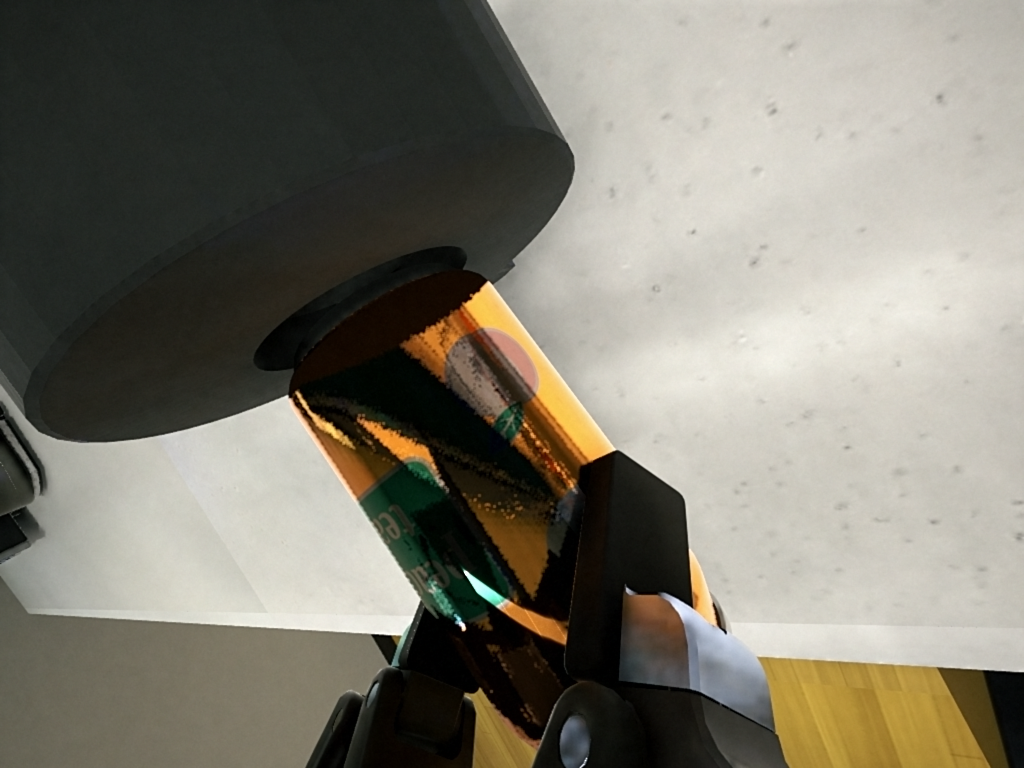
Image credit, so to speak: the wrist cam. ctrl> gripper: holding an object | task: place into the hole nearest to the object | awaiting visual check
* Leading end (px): (384, 325)
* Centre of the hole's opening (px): (371, 312)
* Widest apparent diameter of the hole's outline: 240 px
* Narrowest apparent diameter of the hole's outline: 63 px
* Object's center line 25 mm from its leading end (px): (438, 402)
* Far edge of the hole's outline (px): (384, 331)
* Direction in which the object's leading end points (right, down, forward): [-0.59, -0.80, 0.08]
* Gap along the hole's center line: 4.5 mm
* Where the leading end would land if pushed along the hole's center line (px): (375, 310)

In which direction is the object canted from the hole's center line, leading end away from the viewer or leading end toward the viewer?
Away

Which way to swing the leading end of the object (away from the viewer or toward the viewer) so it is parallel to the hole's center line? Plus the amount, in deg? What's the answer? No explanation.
10° toward

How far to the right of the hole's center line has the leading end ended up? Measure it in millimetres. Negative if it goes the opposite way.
1.1

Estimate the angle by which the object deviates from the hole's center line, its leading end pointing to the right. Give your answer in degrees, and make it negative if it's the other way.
-3

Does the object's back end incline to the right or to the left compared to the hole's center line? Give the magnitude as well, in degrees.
3° right
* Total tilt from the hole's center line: 10°
